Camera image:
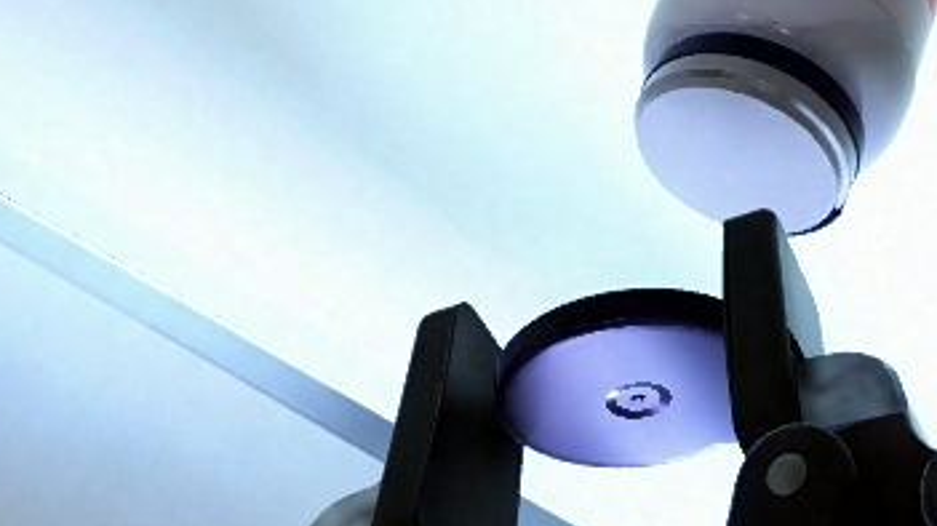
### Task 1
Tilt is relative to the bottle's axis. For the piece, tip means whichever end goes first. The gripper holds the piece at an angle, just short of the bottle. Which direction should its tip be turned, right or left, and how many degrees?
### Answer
Right, 25.4 degrees
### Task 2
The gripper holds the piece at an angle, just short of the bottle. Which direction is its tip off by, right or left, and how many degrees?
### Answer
Left, 25.4 degrees
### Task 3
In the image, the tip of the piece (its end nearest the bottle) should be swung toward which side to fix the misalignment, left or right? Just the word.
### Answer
right
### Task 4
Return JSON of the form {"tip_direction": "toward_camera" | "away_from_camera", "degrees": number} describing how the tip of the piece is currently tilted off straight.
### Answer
{"tip_direction": "away_from_camera", "degrees": 6.9}
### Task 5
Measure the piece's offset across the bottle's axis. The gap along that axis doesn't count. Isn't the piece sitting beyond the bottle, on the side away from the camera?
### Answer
No
